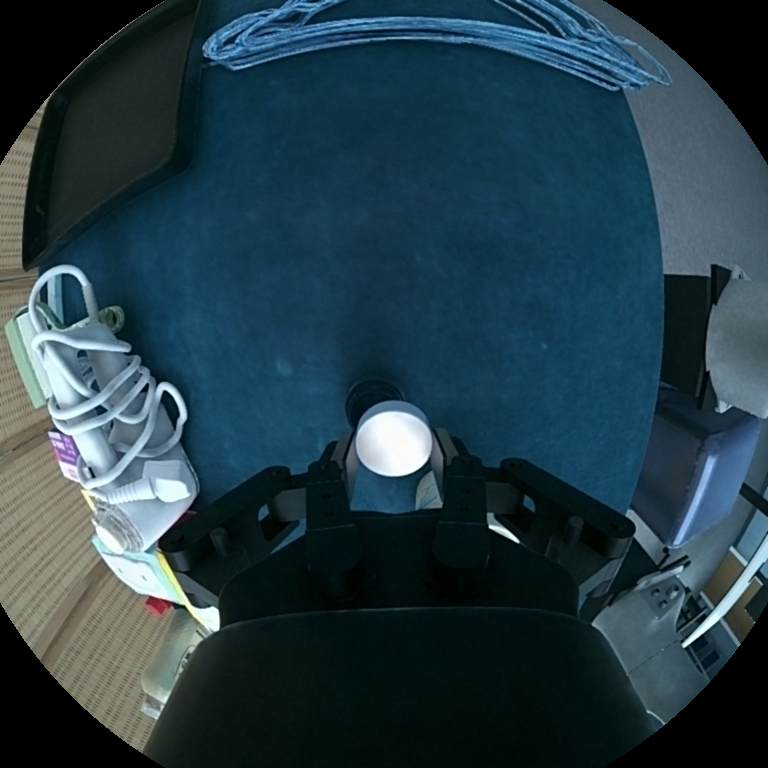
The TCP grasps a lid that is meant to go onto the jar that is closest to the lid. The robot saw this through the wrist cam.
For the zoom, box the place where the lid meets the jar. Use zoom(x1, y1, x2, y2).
zoom(330, 360, 490, 520)
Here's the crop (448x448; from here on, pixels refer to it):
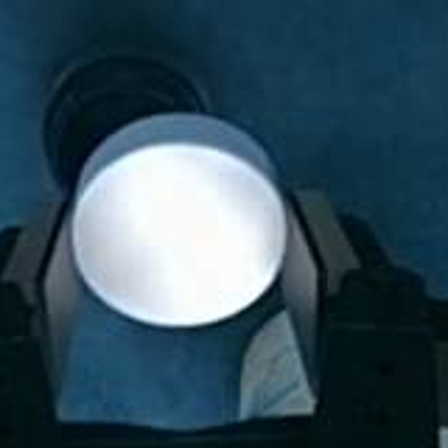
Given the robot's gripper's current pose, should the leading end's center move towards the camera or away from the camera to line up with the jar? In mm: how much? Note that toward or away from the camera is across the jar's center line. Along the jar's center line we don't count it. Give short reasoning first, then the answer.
Leading end at [178, 207], jar at [124, 156]
Gap along the axis ≈ 33.7 mm
Pushed straight on, it lands at [177, 143]
Its miss has a component of 16.0 px towards the camera
Scale that way ≈ 4.0 px/mm
Offset = 16.0 / 4.0 = 4.0 mm
Answer: 4.0 mm away
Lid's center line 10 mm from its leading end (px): [179, 234]
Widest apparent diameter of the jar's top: 155 px
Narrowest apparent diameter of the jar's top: 142 px
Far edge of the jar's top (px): [121, 225]
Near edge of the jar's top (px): [127, 81]
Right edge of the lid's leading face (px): [281, 211]
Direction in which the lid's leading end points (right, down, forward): [0.01, -0.35, 0.94]
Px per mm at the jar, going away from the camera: 4.0
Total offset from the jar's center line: 12.7 mm
